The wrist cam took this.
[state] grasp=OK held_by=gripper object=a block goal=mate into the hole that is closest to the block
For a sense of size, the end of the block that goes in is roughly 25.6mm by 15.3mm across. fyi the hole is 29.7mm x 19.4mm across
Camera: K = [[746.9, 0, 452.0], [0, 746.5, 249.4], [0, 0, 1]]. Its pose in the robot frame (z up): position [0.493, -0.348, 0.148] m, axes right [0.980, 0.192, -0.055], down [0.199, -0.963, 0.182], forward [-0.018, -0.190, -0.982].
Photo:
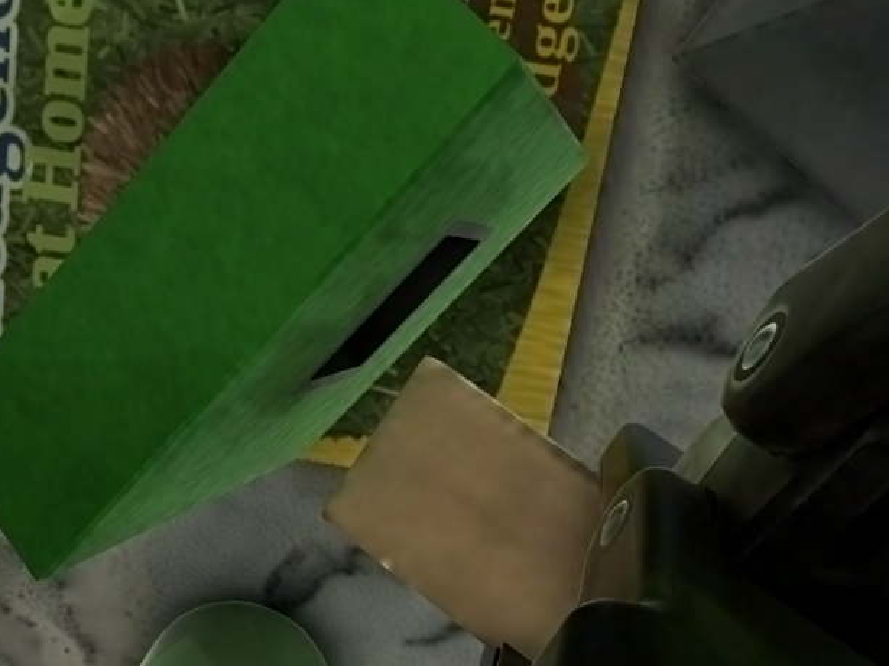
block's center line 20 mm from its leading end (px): (502, 515)
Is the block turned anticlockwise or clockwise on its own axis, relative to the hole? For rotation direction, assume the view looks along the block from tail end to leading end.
clockwise
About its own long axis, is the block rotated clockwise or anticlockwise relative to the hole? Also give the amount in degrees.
clockwise, 14°
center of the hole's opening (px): (399, 307)
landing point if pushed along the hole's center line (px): (325, 364)
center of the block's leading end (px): (382, 430)
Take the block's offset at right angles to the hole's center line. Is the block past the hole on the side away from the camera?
No
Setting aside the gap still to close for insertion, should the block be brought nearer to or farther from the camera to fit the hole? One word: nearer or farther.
farther
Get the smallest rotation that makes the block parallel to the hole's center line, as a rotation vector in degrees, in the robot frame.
[1, -6, -12]
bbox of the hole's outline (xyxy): [307, 234, 481, 381]
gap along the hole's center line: 12.6 mm
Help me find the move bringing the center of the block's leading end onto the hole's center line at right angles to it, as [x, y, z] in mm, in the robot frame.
[8.3, 8.3, -8.2]
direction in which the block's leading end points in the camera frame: [-0.83, -0.53, 0.19]
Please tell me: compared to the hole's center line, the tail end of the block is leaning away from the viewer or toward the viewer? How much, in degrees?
toward, 1°
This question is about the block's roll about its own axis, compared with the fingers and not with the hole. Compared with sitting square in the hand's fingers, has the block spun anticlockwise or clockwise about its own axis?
clockwise
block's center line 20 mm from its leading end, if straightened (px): (480, 543)
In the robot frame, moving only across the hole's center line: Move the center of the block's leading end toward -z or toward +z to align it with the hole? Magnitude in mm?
-z, 8.2 mm
